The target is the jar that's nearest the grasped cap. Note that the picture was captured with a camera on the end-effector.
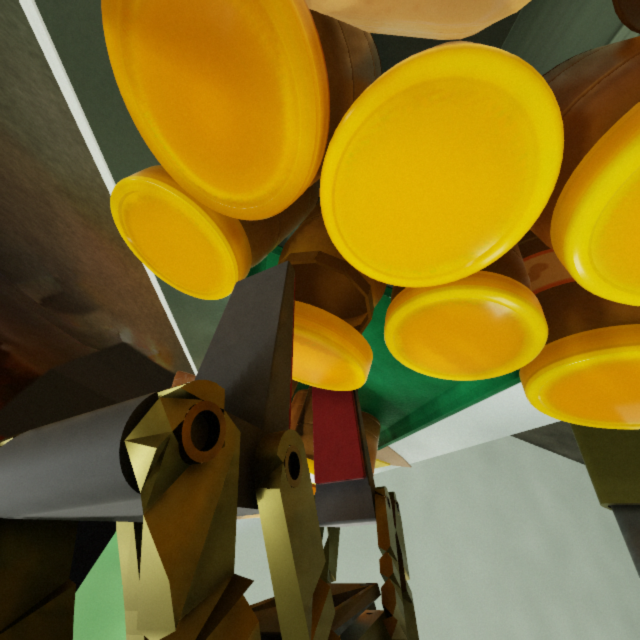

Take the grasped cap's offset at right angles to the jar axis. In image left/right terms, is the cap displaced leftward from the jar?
No
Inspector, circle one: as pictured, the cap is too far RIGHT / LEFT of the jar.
Right
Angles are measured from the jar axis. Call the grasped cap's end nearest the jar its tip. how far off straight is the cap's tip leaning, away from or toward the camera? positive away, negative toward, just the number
-8.9°
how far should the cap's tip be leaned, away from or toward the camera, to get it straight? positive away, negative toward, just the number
+8.9°
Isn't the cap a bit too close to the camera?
No
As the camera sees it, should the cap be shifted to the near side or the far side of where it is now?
the near side
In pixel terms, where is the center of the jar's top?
[315, 307]
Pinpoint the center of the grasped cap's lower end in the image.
[307, 342]
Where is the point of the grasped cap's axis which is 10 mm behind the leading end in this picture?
[299, 361]
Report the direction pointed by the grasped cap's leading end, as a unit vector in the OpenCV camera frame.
[0.32, -0.79, 0.51]
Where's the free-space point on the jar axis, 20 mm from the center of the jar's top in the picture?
[301, 340]
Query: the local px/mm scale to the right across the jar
2.1
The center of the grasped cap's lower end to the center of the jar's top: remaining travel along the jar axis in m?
0.0157 m
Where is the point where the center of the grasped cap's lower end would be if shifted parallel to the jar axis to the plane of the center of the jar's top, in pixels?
[317, 317]
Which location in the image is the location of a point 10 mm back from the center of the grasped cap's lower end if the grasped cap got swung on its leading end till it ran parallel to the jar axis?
[299, 360]
